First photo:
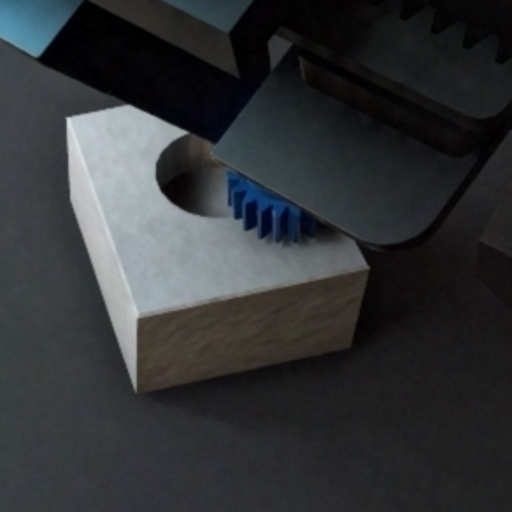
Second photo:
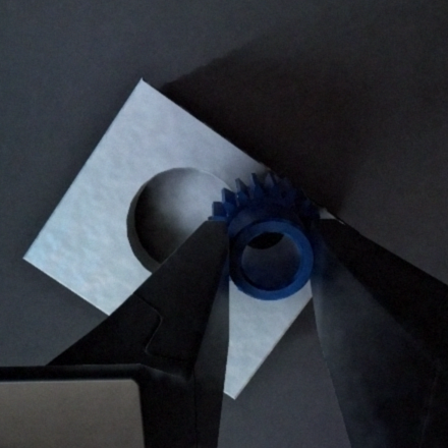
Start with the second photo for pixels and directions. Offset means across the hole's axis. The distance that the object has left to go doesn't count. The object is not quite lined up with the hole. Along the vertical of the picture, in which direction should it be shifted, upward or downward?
Downward

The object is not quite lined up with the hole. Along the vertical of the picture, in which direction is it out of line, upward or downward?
Upward

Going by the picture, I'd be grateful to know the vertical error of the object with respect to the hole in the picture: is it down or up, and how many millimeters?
Up, 0.7 mm

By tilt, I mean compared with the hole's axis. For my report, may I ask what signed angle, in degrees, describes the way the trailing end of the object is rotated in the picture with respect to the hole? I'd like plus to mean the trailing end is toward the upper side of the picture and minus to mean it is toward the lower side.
-10°

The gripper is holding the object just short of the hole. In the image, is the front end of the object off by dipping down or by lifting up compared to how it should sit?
up

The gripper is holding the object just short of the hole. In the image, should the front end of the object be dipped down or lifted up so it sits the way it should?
down

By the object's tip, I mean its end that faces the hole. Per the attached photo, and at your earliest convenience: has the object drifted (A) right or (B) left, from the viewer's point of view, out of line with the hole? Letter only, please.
A

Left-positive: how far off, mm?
-15.9 mm
